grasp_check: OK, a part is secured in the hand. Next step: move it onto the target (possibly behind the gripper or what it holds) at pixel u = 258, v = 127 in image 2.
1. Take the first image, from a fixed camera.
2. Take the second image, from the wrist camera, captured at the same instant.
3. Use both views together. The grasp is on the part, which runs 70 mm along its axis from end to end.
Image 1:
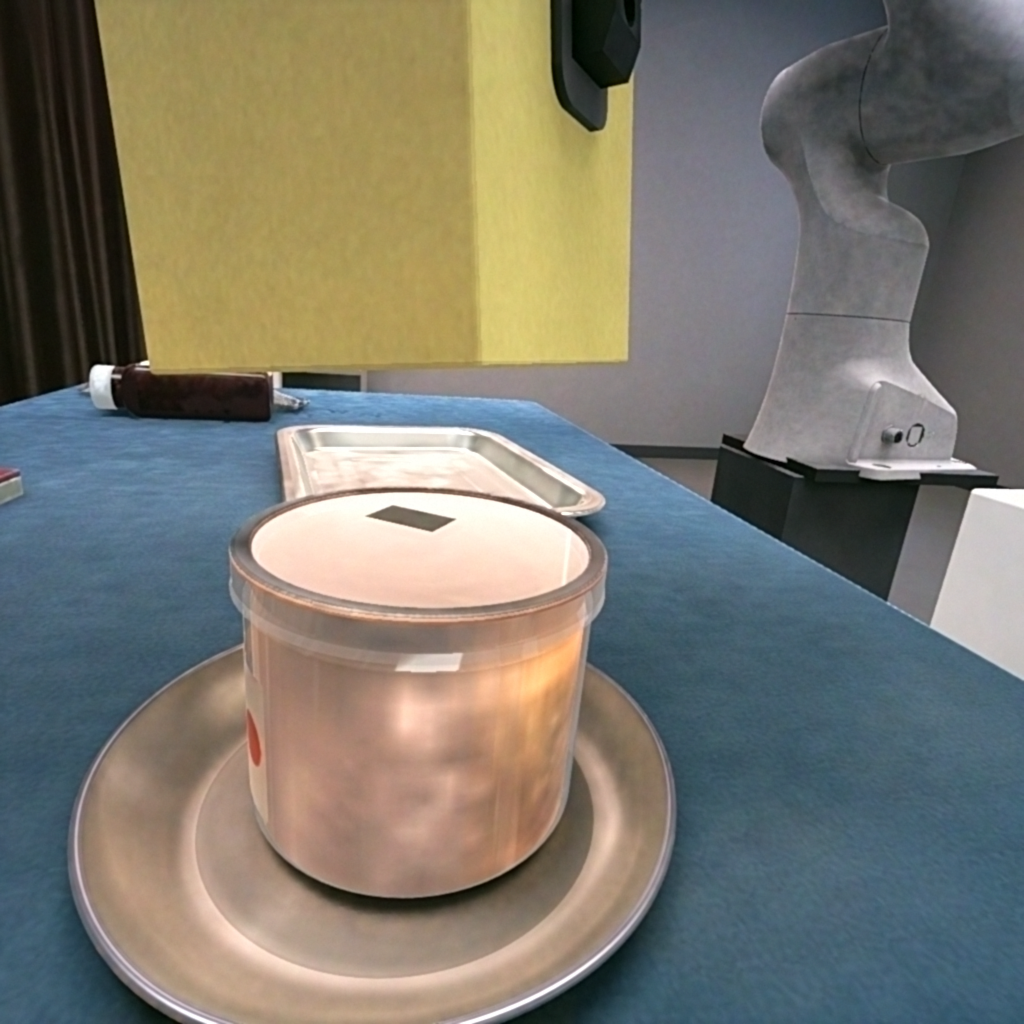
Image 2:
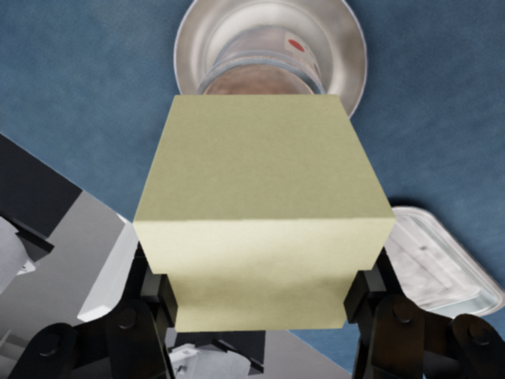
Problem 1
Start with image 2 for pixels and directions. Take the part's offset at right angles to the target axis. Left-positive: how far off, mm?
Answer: -0.7 mm
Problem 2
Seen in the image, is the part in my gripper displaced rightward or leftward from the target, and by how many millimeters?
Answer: Rightward, 0.7 mm
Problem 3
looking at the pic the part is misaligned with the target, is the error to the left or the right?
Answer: to the right
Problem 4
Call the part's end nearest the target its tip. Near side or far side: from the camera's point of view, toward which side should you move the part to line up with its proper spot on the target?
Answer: Far side
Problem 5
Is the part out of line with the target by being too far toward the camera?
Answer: Yes
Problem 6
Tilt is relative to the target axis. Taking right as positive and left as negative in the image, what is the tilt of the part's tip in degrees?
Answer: -7°
